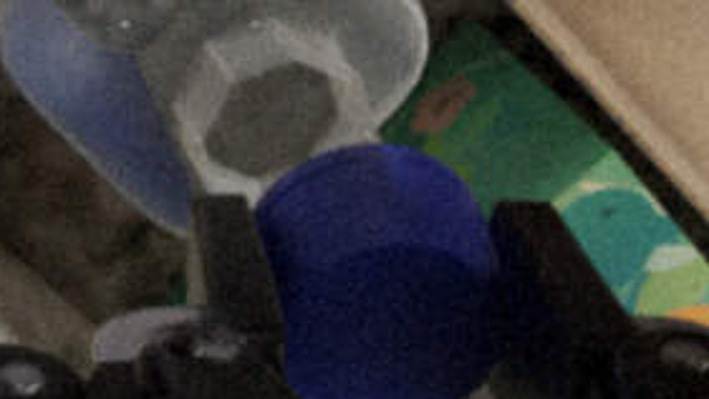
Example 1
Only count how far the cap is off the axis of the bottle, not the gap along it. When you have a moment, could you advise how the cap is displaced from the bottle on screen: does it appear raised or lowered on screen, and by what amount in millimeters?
Lowered, 9.1 mm

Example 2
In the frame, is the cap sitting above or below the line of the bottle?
Below

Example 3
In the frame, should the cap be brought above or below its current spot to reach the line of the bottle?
Above

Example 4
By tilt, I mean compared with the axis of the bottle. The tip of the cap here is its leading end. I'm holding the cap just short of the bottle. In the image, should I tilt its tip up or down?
Down

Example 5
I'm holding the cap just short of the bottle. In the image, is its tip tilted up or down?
Up

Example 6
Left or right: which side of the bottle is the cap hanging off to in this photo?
right

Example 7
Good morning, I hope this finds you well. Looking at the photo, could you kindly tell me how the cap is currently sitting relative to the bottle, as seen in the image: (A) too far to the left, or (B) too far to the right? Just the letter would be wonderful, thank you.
B

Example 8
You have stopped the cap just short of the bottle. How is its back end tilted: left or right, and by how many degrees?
Left, 6°
